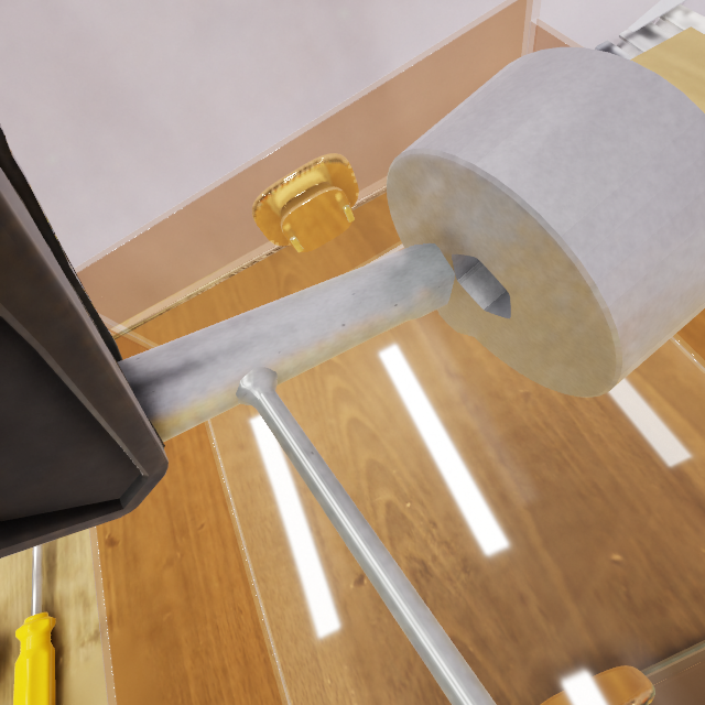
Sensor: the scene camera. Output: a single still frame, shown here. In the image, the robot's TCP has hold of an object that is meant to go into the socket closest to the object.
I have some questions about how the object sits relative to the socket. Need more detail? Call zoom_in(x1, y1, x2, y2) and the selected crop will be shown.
zoom_in(150, 50, 570, 470)
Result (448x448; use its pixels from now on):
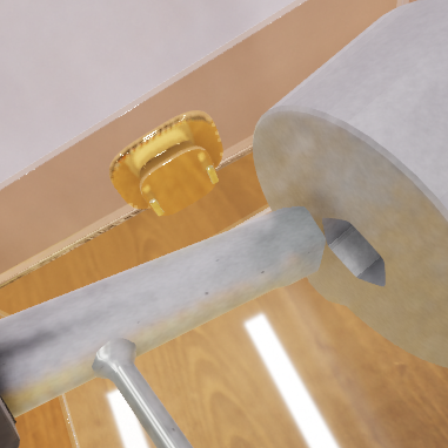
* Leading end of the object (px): [298, 239]
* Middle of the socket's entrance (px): [353, 252]
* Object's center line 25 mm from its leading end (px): [210, 278]
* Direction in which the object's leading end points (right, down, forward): [0.80, -0.40, 0.44]
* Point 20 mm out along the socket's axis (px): [286, 308]
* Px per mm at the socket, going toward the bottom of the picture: 4.4
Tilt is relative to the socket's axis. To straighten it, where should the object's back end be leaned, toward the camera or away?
It should be leaned away from the camera.
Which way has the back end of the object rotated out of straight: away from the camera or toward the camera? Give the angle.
Toward the camera, 26°
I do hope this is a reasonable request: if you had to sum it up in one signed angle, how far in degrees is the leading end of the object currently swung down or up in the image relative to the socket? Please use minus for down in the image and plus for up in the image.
-11°
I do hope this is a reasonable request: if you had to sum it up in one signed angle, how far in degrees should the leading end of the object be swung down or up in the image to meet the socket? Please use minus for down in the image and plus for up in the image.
+11°
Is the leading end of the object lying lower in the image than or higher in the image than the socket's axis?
Higher
